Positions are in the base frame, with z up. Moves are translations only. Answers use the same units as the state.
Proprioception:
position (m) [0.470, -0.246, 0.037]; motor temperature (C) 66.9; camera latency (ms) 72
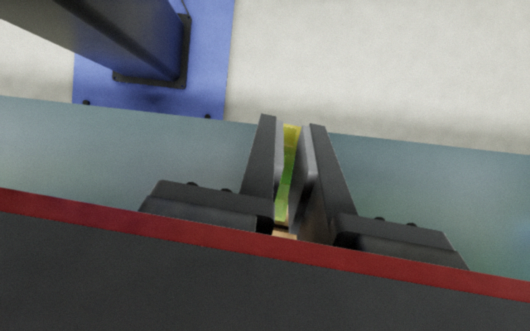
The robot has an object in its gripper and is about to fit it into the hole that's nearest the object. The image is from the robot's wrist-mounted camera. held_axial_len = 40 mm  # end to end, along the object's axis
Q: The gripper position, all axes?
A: [0.470, -0.246, 0.037]
